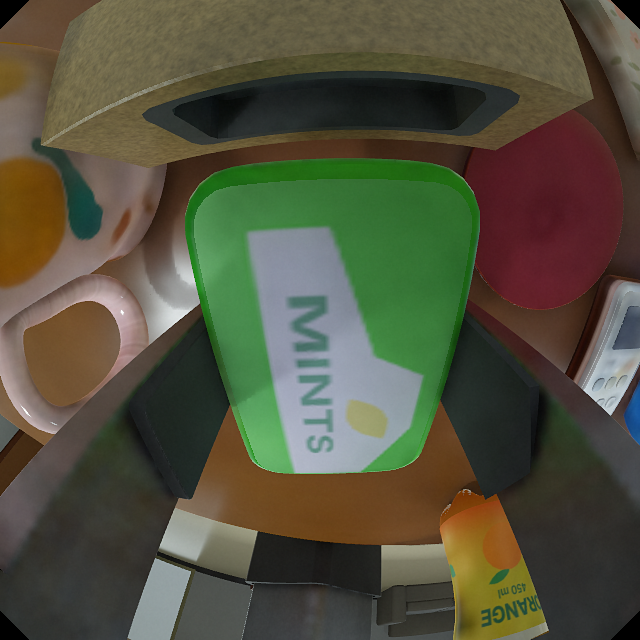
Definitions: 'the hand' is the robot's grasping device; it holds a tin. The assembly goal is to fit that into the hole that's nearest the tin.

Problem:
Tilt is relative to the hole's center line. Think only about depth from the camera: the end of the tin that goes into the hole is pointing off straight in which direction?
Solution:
Toward the camera
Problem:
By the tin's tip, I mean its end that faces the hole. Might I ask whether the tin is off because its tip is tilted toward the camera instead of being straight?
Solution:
Yes
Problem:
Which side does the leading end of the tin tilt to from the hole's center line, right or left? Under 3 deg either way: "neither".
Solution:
neither
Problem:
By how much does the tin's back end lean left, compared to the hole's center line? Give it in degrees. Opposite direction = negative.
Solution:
0
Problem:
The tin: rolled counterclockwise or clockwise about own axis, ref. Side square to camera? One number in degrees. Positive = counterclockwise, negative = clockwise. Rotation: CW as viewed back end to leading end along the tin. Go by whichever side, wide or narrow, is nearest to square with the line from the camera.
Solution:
-1
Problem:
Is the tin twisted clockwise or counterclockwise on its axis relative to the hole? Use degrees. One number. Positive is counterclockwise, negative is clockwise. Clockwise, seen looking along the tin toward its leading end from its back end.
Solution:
-5
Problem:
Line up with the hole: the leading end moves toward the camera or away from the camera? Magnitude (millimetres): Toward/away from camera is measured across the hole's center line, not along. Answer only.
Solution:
Toward, 0.1 mm
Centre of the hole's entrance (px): [328, 106]
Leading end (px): [331, 158]
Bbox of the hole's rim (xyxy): [164, 92, 493, 140]
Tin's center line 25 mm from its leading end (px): [334, 283]
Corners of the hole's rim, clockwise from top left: [164, 109], [493, 92], [453, 132], [216, 140]
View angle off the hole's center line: 65 deg
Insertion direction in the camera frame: [-0.02, -0.96, -0.27]
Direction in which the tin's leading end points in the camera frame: [-0.04, -0.85, -0.52]
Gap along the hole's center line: 10.7 mm
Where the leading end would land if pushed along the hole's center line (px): [329, 106]
